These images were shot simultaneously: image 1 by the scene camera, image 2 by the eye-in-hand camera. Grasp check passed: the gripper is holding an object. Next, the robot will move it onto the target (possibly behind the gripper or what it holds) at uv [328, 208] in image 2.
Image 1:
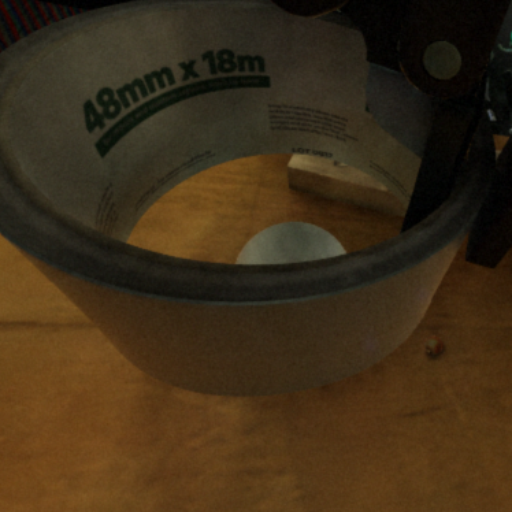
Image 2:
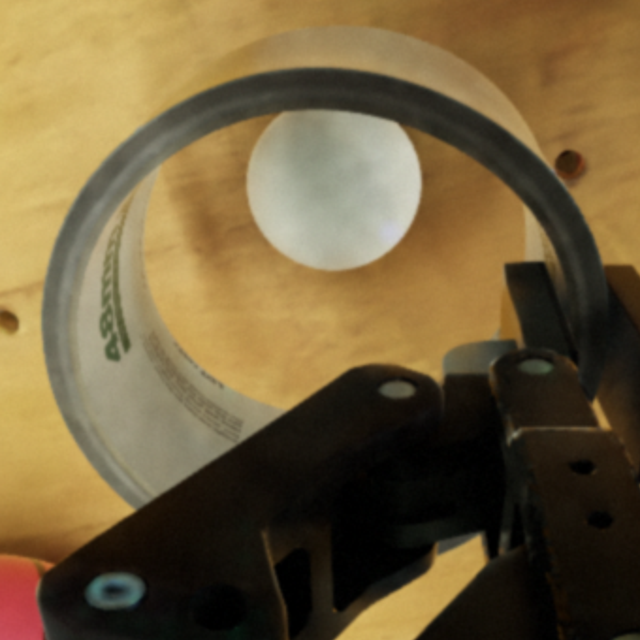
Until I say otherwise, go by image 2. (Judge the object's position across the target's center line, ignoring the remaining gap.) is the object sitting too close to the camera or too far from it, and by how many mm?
too far from the camera, 4 mm

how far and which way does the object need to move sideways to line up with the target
2 mm left

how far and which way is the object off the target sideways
2 mm right
